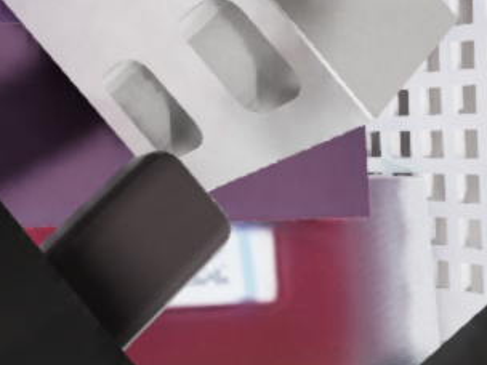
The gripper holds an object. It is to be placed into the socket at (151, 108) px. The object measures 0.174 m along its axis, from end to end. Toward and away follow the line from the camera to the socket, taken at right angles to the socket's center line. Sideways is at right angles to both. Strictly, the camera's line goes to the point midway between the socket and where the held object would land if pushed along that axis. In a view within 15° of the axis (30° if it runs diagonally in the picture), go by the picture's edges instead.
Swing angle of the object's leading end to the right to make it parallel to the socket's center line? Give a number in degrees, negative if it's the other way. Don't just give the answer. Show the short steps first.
Leading end at x=188, y=189
20 mm back along its center line: x=124, y=253
If it were straight, that would be at x=127, y=255
The difference has a component of 3.2 px to the left
At about 5.39 px/mm, that's 3.2 / 5.39 = 0.6 mm
Its tail end leans asin(0.6 / 20) = 2° that way, so its leading end points to the right
Answer: -2

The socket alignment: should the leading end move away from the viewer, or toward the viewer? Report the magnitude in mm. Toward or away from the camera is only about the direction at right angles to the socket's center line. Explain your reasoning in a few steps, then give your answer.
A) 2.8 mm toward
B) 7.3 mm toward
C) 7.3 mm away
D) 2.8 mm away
Leading end at x=188, y=189, socket at x=151, y=108
Gap along the axis ≈ 12.8 mm
Pushed straight in, it lands at x=224, y=151
Its miss has a component of 20.4 px toward the viewer
Scale that way ≈ 2.8 px/mm
Offset = 20.4 / 2.8 = 7.3 mm
Answer: C

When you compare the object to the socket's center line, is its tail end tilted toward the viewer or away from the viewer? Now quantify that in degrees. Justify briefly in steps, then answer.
Leading end at x=188, y=189
20 mm back along its center line: x=124, y=253
If it were straight, that would be at x=127, y=255
The difference has a component of 1.6 px away from the viewer
At about 2.49 px/mm, that's 1.6 / 2.49 = 0.6 mm
Its tail end leans asin(0.6 / 20) = 2° that way, so its leading end points toward the viewer
Answer: away, 2°

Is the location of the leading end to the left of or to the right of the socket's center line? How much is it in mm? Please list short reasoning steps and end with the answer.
Leading end at x=188, y=189, socket at x=151, y=108
Gap along the axis ≈ 12.8 mm
Pushed straight in, it lands at x=224, y=151
Its miss has a component of 82.2 px to the right
Scale that way ≈ 4.84 px/mm
Offset = 82.2 / 4.84 = 17.0 mm
Answer: right, 17.0 mm
